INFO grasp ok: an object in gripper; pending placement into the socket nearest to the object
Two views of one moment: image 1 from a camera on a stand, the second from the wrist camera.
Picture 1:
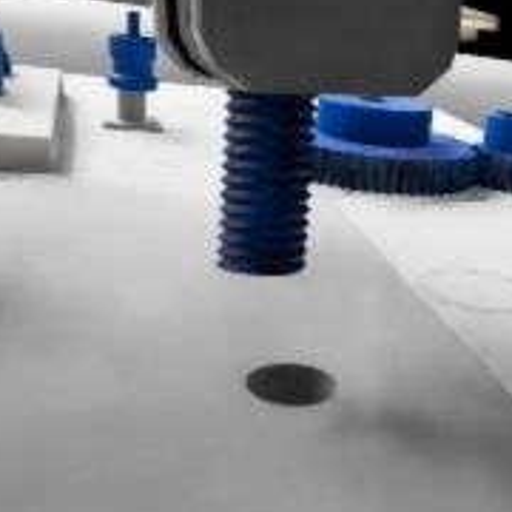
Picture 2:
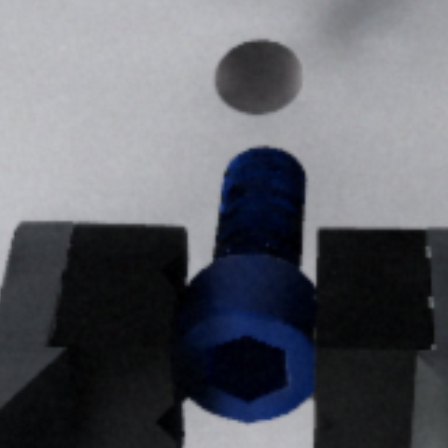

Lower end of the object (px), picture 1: (261, 267)
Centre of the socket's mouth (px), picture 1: (293, 383)
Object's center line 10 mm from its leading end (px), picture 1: (268, 158)
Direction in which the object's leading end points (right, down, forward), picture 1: [-0.12, 0.97, 0.23]
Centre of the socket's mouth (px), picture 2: (259, 78)
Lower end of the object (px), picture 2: (265, 177)
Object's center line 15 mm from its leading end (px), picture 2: (256, 271)
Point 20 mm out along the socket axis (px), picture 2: (274, 194)
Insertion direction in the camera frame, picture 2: [-0.11, -0.57, 0.82]
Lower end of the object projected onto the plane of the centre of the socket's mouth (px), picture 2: (257, 109)
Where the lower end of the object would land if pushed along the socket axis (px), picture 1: (253, 383)

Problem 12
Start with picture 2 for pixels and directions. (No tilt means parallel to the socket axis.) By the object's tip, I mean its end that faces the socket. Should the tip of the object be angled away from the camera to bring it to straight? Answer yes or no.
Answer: no

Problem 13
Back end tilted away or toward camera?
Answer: toward

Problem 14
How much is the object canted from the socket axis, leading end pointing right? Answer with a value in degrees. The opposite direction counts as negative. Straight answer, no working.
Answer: 7

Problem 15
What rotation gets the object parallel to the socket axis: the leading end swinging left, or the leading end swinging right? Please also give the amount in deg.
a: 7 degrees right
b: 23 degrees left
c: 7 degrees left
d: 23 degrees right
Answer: c

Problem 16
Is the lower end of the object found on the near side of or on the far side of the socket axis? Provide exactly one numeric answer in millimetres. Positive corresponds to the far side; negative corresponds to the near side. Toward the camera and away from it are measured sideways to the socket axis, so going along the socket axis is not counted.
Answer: 4

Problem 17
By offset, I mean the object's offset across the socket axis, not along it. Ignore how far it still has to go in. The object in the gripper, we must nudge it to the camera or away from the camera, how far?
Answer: To the camera, 4 mm.

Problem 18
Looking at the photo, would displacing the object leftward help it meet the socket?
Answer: No

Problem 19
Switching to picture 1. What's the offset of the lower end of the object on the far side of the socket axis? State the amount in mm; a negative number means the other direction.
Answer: -1
